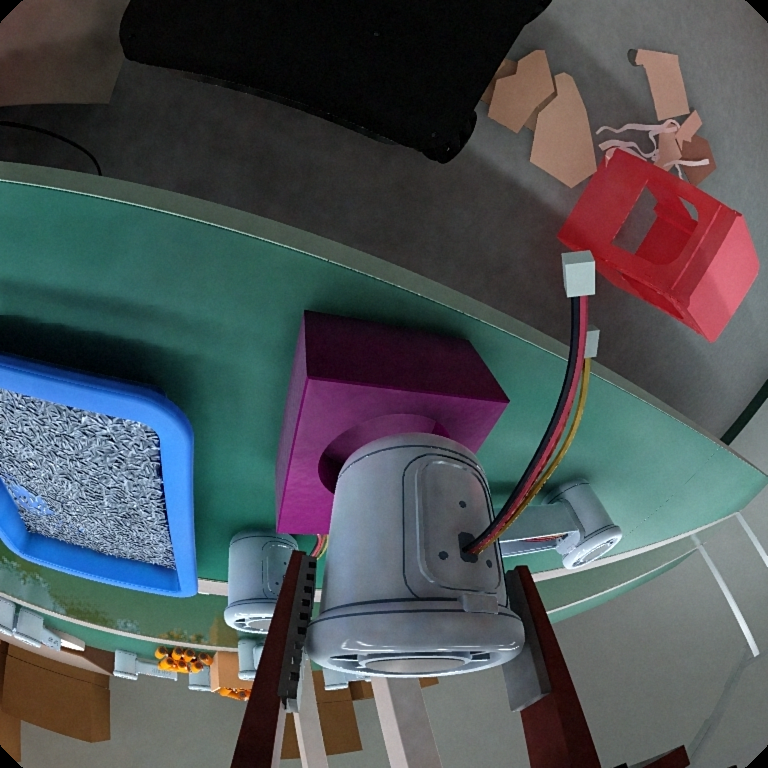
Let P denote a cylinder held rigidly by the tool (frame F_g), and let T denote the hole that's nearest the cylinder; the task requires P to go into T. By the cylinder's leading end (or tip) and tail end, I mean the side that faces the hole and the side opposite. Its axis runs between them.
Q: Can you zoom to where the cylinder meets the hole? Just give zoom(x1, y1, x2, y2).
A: zoom(200, 250, 640, 690)
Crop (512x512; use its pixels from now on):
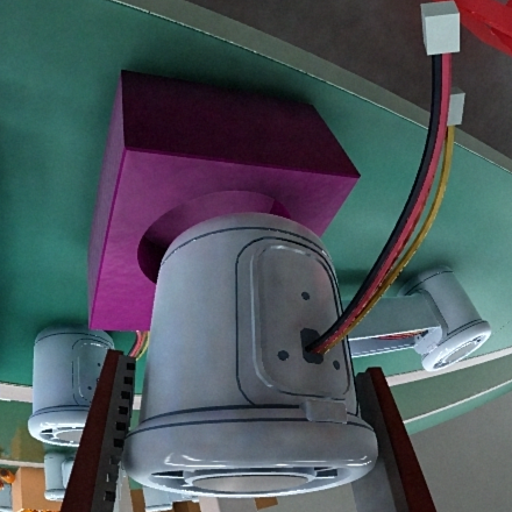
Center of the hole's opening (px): (217, 249)
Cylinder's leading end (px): (246, 266)
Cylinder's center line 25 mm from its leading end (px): (248, 339)
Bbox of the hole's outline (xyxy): [137, 190, 292, 293]
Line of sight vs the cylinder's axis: 52 deg
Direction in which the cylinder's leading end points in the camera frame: [0.03, -0.60, 0.80]
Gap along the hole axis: 12.6 mm
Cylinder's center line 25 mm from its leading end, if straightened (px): (268, 339)
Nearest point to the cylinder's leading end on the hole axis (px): (225, 280)
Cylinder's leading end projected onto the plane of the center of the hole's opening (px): (236, 234)

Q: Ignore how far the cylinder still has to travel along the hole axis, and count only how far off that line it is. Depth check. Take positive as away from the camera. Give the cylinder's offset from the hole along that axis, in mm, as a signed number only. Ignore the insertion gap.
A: -4.8

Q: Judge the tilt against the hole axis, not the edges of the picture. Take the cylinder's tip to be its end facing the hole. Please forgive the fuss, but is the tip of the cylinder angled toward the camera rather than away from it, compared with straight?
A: No

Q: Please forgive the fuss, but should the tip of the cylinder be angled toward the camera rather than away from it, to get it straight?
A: Yes

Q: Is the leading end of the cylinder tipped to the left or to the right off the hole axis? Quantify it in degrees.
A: 12 deg right
